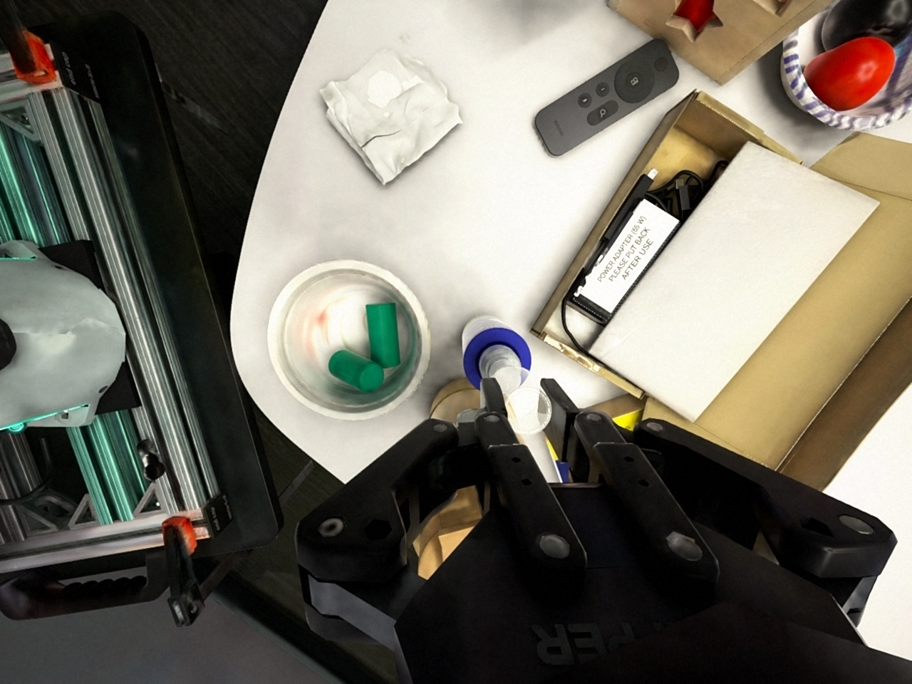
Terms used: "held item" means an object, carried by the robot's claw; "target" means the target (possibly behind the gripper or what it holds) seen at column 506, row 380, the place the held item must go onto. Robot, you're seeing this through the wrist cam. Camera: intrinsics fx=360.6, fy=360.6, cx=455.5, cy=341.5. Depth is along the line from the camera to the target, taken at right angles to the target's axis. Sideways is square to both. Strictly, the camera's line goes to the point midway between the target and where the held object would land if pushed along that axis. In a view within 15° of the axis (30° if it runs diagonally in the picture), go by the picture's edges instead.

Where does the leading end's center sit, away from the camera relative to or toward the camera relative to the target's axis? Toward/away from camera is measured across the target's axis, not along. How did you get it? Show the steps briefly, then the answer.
Leading end at (512, 392), target at (506, 380)
Gap along the axis ≈ 31.6 mm
Pushed straight on, it lands at (505, 377)
Its miss has a component of 3.3 px toward the camera
Scale that way ≈ 1.63 px/mm
Offset = 3.3 / 1.63 = 2.0 mm
=> toward
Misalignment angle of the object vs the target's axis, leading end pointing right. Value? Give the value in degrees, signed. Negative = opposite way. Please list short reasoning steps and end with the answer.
Leading end at (512, 392)
30 mm back along its center line: (525, 409)
If it were straight, that would be at (522, 413)
The difference has a component of 4.0 px right
At about 2.36 px/mm, that's 4.0 / 2.36 = 1.7 mm
Its rear end leans asin(1.7 / 30) = 3° that way, so its leading end points left
=> -3
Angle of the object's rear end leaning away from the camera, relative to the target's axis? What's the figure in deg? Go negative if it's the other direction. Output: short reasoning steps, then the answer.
Leading end at (512, 392)
30 mm back along its center line: (525, 409)
If it were straight, that would be at (522, 413)
The difference has a component of 2.2 px toward the camera
At about 2.26 px/mm, that's 2.2 / 2.26 = 1.0 mm
Its rear end leans asin(1.0 / 30) = 2° that way, so its leading end points away from the camera
=> -2
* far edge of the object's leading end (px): (524, 416)
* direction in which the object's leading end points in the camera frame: [-0.02, -0.10, 0.99]
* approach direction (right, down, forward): [0.01, -0.15, 0.99]
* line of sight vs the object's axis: 17°
